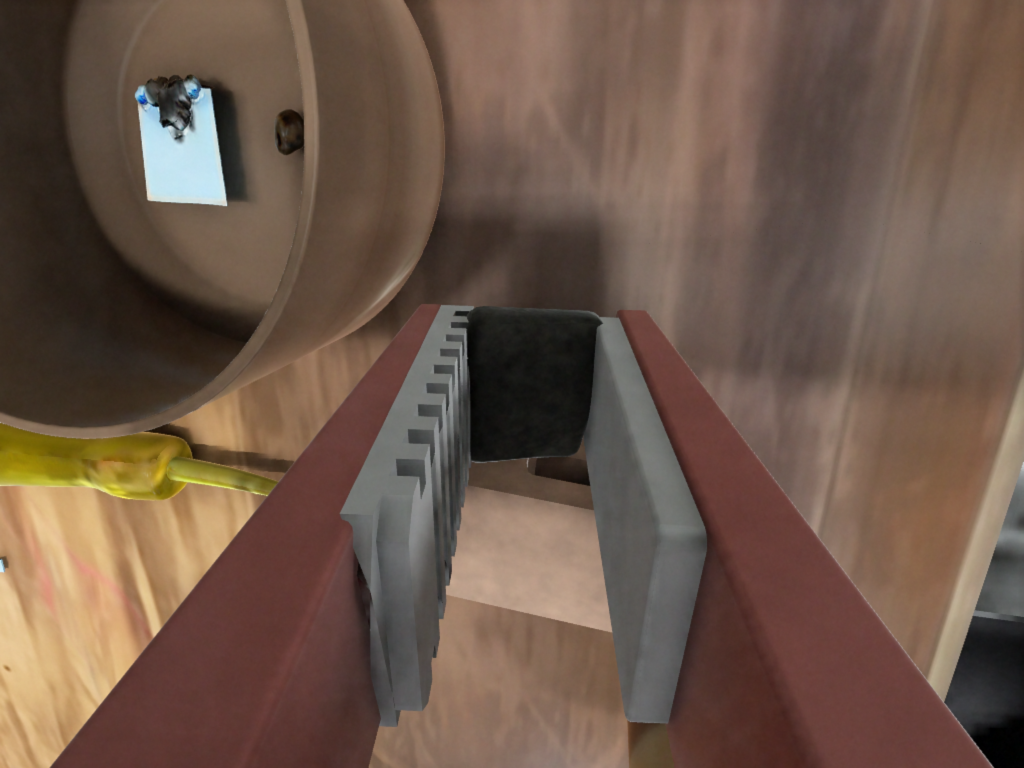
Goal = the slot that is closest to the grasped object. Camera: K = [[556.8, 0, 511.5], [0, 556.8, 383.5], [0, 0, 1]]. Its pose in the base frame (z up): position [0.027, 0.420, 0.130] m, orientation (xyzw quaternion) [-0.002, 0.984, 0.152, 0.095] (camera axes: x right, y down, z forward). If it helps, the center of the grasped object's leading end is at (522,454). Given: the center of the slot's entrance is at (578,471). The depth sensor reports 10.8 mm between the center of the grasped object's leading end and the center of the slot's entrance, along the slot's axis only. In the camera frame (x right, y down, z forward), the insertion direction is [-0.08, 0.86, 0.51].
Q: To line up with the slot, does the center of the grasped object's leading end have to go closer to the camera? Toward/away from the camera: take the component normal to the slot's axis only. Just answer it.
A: No
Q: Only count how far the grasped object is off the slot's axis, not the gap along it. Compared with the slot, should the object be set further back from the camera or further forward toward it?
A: Further back
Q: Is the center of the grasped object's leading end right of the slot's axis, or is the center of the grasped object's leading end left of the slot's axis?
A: Left
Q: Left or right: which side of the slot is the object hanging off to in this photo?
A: left
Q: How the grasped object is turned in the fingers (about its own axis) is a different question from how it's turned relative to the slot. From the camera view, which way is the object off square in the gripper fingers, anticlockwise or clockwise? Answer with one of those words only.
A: anticlockwise
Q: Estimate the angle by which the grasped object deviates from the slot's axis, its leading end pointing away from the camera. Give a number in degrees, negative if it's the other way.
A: 1
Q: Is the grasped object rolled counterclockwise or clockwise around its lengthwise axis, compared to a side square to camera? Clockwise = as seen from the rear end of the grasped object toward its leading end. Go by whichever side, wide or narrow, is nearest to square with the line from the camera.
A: Counterclockwise
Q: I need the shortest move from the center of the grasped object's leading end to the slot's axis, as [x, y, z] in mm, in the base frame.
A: [-8.4, -1.3, -12.3]
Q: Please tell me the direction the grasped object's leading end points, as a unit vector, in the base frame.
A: [0.16, 0.96, -0.22]
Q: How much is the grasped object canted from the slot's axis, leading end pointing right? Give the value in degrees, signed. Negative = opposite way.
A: -1
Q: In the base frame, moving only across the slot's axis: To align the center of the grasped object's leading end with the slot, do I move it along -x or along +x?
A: -x
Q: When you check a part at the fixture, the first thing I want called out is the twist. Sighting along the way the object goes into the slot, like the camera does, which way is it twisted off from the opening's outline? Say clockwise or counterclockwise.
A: counterclockwise
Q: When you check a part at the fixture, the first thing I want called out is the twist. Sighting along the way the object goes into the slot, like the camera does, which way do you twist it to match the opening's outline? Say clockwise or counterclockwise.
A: clockwise
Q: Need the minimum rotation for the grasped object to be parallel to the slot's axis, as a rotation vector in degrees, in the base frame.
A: [1, 0, 1]
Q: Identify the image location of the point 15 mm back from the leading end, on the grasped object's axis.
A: (534,359)
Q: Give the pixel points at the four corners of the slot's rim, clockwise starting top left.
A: (530,449), (631,469), (631,494), (523,473)
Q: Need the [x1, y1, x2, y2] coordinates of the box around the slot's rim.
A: [523, 449, 631, 494]
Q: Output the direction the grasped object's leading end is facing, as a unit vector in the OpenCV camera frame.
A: [-0.09, 0.85, 0.53]
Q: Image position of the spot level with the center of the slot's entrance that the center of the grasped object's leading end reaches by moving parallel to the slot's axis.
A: (515,512)
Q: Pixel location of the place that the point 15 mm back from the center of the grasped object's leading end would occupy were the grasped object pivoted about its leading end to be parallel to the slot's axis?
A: (533,358)
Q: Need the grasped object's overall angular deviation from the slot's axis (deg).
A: 1
